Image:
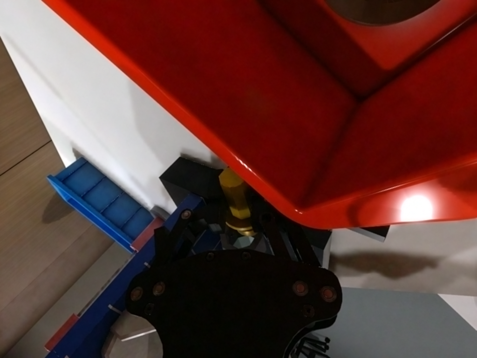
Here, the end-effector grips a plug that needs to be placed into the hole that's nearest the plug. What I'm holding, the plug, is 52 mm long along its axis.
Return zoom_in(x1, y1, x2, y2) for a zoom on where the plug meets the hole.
zoom_in(170, 150, 300, 280)
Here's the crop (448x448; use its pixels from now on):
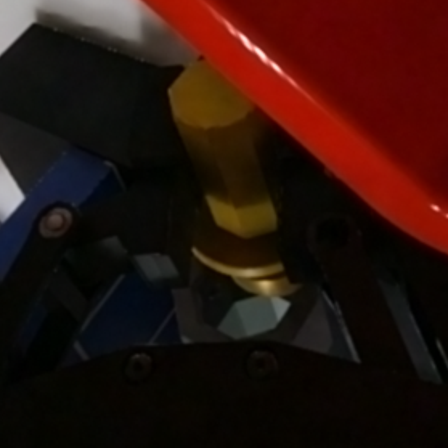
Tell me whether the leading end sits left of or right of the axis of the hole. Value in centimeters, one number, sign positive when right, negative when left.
0.78
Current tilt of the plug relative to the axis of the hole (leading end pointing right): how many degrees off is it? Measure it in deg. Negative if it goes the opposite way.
1
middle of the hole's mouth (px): (244, 289)
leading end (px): (276, 263)
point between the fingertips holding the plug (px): (241, 103)
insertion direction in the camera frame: [0.20, 0.67, 0.72]
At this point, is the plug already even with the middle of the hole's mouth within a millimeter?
no
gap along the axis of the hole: 0.64 cm
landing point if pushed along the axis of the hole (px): (281, 281)
